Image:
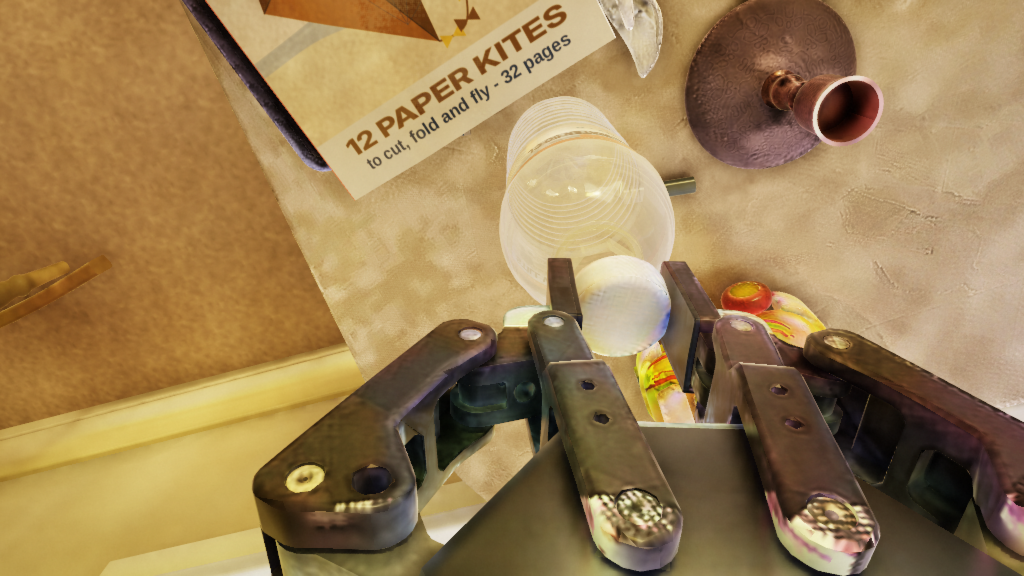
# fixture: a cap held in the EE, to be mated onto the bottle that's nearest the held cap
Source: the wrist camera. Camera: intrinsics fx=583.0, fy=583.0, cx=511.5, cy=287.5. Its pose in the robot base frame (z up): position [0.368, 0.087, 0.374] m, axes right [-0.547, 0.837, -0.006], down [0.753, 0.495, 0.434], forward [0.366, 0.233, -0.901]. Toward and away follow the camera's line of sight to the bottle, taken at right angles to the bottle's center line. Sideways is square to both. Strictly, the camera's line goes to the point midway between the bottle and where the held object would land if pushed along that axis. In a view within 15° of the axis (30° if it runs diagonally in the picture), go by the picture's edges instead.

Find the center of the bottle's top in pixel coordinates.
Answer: (602, 282)

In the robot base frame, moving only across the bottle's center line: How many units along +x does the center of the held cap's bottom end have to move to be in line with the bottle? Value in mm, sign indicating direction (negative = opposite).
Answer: 1

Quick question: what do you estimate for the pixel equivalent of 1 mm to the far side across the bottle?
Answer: 2.9

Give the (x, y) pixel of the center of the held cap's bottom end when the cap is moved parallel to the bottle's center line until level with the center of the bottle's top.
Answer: (611, 285)

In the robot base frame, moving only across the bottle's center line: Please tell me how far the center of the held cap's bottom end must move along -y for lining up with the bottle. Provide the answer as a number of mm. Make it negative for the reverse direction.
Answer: 3

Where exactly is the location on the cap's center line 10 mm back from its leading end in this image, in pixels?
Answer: (620, 318)

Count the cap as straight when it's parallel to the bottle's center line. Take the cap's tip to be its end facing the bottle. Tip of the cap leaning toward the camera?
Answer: Yes

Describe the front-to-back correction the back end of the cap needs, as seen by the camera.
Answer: Leaning toward the camera

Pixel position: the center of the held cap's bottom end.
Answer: (615, 297)

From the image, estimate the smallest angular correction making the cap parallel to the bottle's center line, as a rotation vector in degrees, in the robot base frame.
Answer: [4, -7, 0]

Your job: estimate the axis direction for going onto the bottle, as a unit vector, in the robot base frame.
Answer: [0.00, 0.00, -1.00]

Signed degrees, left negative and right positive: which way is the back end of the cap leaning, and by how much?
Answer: -3°

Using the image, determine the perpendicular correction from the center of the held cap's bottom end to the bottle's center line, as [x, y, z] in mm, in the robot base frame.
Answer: [0.8, -2.9, 0.0]

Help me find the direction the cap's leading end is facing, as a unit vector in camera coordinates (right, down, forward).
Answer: [0.01, -0.56, 0.83]

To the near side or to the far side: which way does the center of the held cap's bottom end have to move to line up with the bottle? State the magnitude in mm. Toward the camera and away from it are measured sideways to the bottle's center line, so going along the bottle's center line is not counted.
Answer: near side, 2 mm

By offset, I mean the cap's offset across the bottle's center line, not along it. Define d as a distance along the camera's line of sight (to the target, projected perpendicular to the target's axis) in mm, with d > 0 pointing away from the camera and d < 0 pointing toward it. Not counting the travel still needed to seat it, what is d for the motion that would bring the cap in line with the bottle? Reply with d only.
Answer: -2

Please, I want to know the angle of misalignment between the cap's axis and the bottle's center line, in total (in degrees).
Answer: 8°
